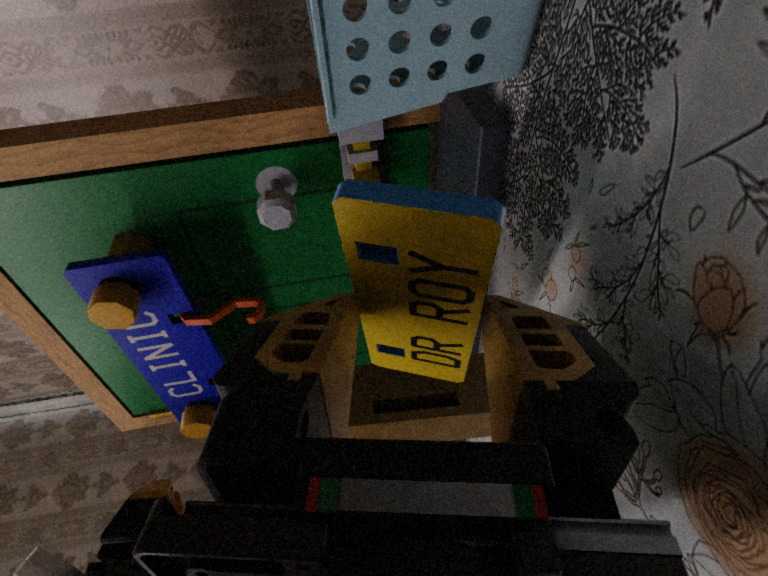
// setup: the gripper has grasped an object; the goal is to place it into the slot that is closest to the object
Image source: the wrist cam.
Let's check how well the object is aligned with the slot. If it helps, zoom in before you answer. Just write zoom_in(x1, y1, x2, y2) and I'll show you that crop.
zoom_in(190, 0, 650, 460)
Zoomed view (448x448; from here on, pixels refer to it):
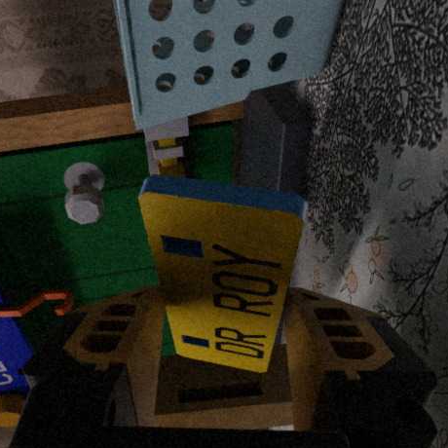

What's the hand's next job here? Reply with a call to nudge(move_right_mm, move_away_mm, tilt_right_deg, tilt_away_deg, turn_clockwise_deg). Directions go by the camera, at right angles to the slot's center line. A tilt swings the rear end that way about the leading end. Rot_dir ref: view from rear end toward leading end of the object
nudge(-1.4, -2.3, 0, 12, -19)

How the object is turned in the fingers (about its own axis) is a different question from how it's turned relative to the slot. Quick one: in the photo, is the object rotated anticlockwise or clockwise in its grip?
It's rotated clockwise in its grip.

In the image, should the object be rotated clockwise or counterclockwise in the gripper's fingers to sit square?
counterclockwise

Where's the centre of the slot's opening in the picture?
(219, 392)

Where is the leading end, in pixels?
(222, 358)

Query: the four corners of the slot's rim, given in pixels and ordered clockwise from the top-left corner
(177, 390), (259, 381), (262, 394), (178, 403)

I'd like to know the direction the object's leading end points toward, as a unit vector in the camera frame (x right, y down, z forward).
[0.07, 0.50, 0.86]

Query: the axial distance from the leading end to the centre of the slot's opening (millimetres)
31.5

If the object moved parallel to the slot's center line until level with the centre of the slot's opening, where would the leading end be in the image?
(222, 388)

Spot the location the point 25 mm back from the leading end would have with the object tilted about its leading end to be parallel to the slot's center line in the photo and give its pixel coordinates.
(222, 328)
